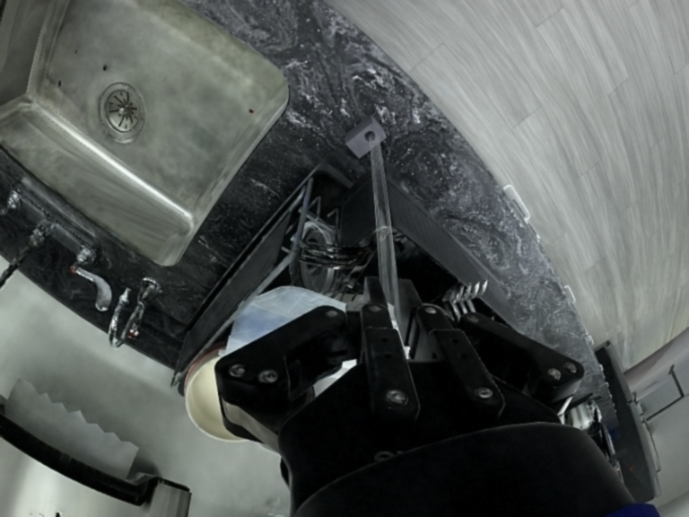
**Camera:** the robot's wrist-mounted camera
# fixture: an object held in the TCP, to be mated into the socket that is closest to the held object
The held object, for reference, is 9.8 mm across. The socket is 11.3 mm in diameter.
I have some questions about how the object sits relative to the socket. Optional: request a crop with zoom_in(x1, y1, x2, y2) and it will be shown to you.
zoom_in(330, 80, 430, 180)
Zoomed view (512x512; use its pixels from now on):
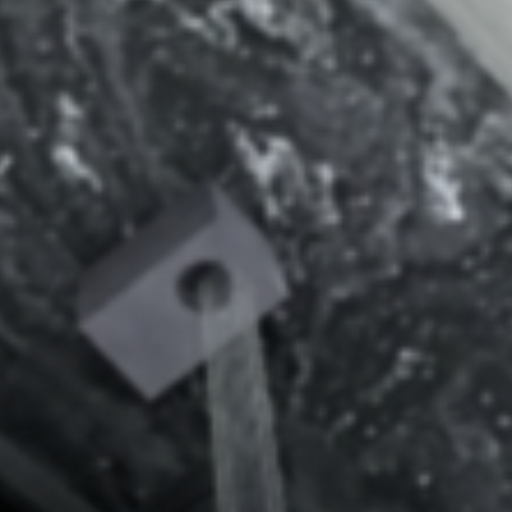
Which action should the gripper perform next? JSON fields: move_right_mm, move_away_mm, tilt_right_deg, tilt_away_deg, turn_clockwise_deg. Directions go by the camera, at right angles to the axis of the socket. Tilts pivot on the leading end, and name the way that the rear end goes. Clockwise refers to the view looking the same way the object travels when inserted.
{"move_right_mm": -3.9, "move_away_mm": 0.1, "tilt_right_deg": 2, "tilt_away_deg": -6, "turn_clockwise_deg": 0}
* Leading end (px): (225, 288)
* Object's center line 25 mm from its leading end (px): (232, 346)
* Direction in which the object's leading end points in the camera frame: [0.03, -0.75, 0.66]
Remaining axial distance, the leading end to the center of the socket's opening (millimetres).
Hard to tell at this size: roughly 0 to 14 mm. A closer look would settle it.
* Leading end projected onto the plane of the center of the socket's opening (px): (224, 284)
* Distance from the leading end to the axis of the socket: 3.9 mm
